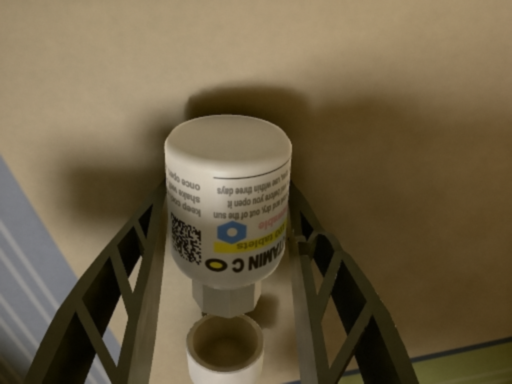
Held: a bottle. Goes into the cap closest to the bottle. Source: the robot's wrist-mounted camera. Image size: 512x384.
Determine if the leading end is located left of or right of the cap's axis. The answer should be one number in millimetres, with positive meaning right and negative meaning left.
0.4
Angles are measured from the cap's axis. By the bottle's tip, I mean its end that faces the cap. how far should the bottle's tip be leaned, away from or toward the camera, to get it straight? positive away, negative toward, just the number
+6°
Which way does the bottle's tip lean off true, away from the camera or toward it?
Toward
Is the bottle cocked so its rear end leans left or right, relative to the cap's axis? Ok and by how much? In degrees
0°
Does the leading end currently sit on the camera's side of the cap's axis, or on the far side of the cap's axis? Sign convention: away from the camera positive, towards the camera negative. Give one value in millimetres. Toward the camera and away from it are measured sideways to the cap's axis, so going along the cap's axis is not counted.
-5.0
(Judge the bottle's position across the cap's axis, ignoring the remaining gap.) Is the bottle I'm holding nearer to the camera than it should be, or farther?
It's nearer than it should be.
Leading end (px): x=226, y=294
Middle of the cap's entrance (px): x=225, y=339
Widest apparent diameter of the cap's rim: 66 px
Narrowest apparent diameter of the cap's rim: 52 px
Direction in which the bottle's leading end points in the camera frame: [-0.03, 0.87, 0.50]
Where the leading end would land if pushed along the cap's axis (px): x=226, y=353
